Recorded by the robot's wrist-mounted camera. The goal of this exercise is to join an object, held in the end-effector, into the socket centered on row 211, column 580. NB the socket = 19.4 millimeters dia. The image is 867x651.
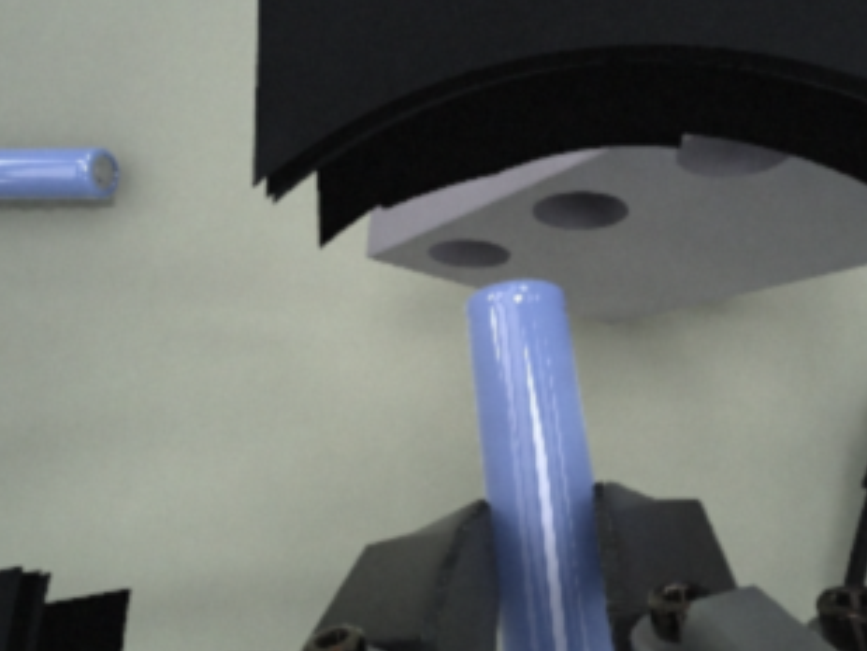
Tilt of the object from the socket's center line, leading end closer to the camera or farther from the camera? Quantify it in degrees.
2 degrees farther
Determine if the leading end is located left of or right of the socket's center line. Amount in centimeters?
1.24 cm left
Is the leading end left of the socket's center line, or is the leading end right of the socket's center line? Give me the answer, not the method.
Left
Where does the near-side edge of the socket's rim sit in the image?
[582, 191]
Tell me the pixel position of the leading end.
[513, 295]
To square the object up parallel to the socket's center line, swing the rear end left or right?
Left
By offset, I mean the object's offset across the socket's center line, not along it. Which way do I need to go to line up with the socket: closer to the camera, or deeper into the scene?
Deeper into the scene.
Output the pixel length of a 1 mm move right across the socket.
5.0
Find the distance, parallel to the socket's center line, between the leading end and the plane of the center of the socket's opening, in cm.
2.11 cm
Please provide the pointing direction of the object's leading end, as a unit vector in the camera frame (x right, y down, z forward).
[-0.13, -0.91, 0.39]
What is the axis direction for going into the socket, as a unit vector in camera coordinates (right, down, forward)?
[0.03, -0.93, 0.36]
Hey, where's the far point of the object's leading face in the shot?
[515, 310]
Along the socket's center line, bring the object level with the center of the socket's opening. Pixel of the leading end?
[516, 188]
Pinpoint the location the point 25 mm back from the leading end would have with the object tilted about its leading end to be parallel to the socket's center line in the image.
[509, 438]
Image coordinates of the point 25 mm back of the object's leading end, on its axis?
[532, 436]
